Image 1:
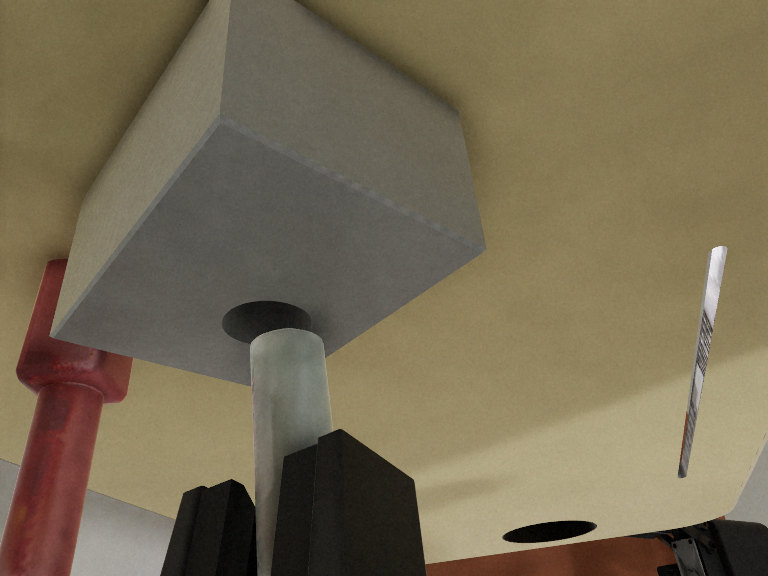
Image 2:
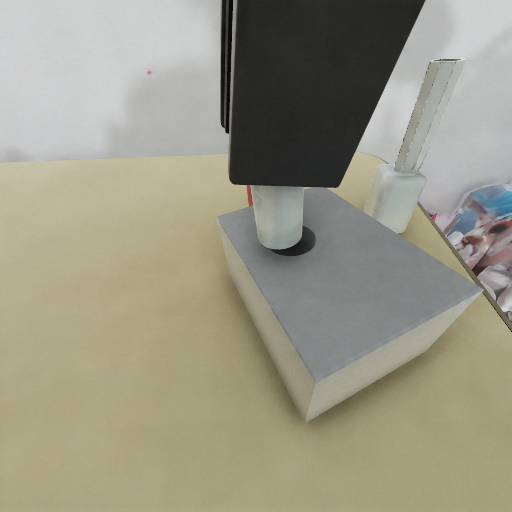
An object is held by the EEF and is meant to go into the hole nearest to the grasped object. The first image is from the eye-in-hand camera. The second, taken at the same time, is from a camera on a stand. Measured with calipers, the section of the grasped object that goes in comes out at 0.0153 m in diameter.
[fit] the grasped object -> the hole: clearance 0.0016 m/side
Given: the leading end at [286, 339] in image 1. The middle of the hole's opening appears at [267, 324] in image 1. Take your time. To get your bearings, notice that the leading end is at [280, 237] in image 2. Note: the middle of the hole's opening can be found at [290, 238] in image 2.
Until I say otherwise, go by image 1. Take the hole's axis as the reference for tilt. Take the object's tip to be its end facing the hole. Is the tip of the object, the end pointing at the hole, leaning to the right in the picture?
No
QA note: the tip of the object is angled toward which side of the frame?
Left
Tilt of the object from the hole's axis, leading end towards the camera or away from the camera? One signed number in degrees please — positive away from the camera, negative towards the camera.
0
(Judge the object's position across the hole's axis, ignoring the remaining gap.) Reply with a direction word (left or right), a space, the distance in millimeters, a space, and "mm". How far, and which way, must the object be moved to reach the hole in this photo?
left 4.0 mm
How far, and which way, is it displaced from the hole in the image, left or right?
4.0 mm right
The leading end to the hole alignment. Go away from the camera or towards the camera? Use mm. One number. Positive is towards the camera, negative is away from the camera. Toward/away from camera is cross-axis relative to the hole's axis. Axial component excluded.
1.8
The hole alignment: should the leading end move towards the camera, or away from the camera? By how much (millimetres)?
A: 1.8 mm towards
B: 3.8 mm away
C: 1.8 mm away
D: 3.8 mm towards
A
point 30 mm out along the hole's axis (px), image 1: [263, 468]
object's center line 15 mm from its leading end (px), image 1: [290, 407]
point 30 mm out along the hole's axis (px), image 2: [292, 152]
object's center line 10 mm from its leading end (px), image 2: [278, 213]
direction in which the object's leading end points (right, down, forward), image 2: [0.12, 0.69, 0.71]
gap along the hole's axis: 2.6 mm
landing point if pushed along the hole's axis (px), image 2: [280, 243]
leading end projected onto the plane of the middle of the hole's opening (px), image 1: [286, 329]
